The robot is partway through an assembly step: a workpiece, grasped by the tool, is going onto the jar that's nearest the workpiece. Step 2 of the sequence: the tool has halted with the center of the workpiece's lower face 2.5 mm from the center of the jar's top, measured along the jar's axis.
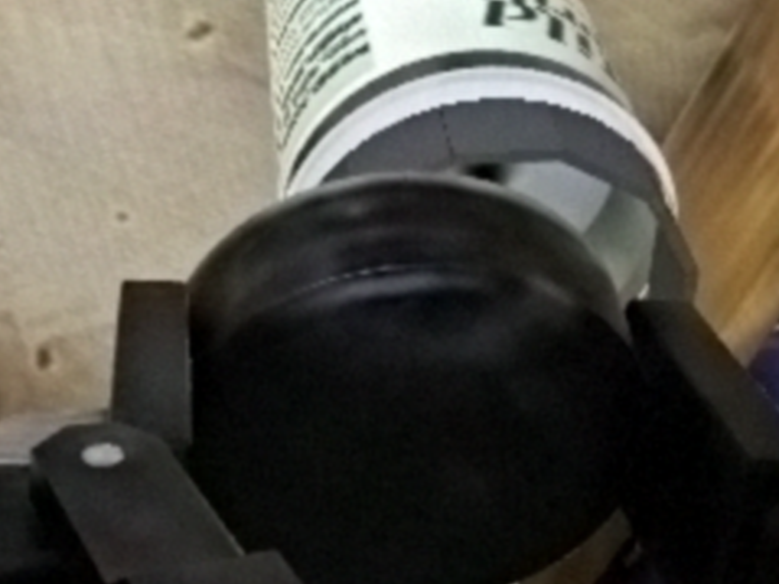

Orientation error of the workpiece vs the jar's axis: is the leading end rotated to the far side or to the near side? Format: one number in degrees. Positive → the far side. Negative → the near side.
-3.7

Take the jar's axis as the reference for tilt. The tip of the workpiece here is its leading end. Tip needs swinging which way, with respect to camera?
Away from the camera.

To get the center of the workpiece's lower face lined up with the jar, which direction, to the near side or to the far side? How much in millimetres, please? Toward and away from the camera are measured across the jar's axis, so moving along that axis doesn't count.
near side, 0.1 mm

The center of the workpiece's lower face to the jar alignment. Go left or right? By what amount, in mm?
right, 12.1 mm

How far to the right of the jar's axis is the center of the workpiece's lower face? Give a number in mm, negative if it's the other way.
-12.1
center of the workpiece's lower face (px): (391, 356)
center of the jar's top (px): (494, 321)
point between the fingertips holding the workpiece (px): (391, 359)
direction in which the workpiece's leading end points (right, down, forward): [0.01, -0.62, 0.78]
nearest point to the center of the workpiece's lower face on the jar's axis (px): (497, 334)
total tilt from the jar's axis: 3.7°
